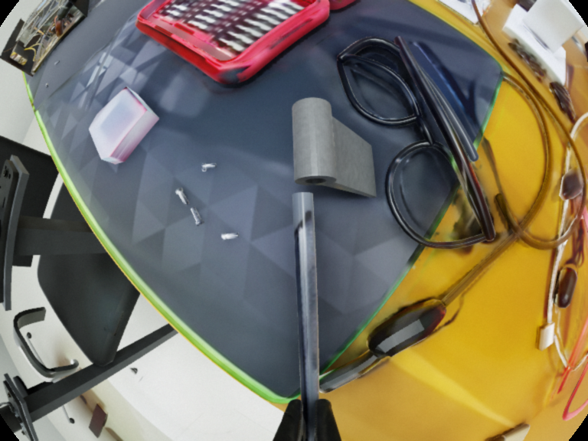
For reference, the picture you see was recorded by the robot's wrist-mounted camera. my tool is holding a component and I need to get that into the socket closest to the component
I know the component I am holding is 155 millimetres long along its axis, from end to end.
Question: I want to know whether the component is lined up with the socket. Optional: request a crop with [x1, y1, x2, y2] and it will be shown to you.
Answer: [250, 150, 370, 270]
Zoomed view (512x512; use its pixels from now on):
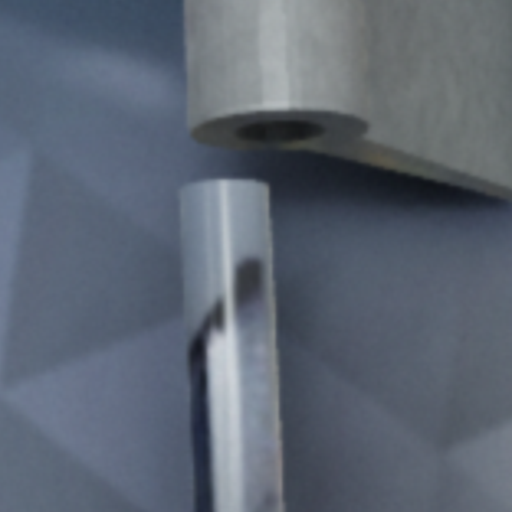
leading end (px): [223, 187]
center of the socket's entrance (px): [280, 131]
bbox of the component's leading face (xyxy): [179, 179, 267, 195]
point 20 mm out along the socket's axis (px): [289, 366]
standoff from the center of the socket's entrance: 5 mm
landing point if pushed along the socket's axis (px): [221, 122]
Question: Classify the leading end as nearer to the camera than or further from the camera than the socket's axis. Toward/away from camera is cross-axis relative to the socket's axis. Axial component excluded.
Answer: nearer
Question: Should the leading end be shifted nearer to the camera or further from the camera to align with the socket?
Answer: further
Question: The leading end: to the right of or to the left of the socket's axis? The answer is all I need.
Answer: left
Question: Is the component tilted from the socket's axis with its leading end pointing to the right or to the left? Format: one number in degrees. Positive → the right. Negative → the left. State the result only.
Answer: -1
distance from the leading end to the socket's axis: 6 mm
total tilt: 1°
